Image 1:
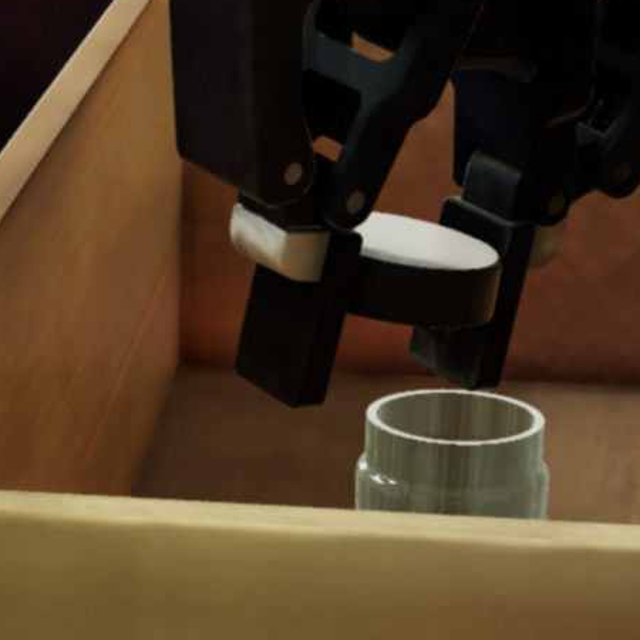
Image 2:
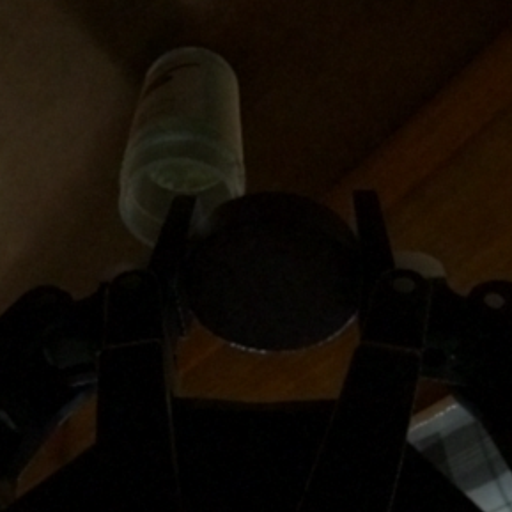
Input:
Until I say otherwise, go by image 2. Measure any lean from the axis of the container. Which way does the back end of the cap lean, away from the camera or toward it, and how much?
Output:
Toward the camera, 4 degrees.
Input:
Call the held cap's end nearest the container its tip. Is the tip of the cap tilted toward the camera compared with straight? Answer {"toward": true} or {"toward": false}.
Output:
{"toward": false}
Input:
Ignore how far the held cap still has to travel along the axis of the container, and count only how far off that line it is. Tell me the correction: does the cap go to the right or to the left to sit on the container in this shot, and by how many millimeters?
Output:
To the left, 25.9 millimeters
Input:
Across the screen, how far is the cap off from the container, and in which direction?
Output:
25.9 mm to the right
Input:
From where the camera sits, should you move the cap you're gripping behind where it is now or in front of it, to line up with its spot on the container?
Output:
Behind
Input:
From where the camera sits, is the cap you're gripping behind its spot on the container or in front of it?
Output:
In front
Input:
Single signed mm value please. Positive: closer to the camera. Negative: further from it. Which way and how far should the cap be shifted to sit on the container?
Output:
-8.2
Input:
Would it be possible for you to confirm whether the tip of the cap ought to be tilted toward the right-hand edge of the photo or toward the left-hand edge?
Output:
It ought to be tilted toward the left-hand edge.
